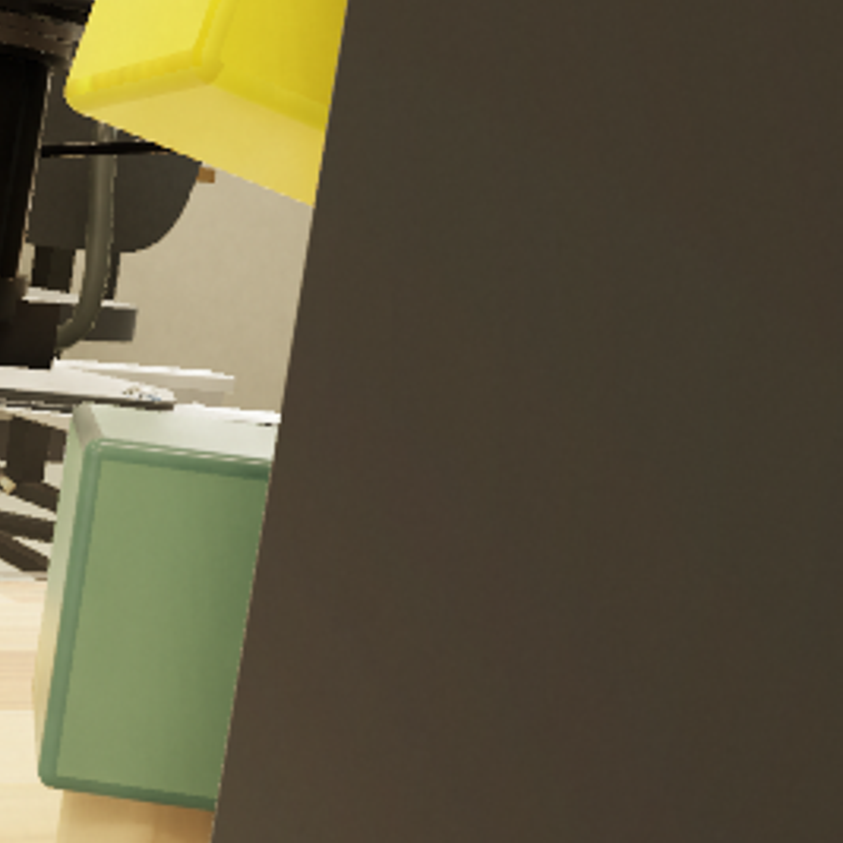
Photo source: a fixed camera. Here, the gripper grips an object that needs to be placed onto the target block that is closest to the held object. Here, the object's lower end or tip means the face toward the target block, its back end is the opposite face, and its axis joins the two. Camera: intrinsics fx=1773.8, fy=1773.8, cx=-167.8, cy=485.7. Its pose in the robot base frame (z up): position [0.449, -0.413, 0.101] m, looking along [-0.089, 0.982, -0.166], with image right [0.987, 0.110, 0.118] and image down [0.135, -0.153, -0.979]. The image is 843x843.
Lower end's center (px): (435, 221)
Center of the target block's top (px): (247, 437)
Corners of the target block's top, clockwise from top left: (73, 398), (387, 439), (461, 486), (81, 436)
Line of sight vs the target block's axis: 84°
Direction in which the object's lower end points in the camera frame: [-0.32, 0.95, 0.04]
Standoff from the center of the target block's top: 20 mm
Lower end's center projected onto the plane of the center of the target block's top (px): (393, 460)
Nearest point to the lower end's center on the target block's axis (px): (285, 204)
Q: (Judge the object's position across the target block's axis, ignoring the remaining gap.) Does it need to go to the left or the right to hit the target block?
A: left
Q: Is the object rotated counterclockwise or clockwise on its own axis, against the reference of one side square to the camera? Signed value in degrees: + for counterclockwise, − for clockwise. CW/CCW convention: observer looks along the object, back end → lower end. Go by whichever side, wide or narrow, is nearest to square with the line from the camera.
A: 31
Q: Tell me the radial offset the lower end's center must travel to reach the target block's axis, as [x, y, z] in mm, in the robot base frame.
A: [-12.0, 2.4, 0.0]
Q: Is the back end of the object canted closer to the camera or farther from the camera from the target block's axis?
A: Farther
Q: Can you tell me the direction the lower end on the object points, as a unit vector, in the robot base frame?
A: [-0.19, -0.14, -0.97]
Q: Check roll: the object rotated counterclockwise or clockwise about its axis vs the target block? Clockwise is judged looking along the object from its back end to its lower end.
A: Counterclockwise
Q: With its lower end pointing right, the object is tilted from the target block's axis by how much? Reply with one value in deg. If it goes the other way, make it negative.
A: -10
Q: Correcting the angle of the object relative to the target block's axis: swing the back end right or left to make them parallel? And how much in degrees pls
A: 10° left
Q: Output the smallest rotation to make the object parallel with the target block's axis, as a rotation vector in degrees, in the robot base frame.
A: [8, -11, 0]
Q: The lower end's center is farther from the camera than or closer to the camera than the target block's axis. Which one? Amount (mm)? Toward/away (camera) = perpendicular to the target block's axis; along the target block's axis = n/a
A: Hard to tell from this view: somewhere between 5 mm closer and 5 mm farther. A closer look or another angle would help.
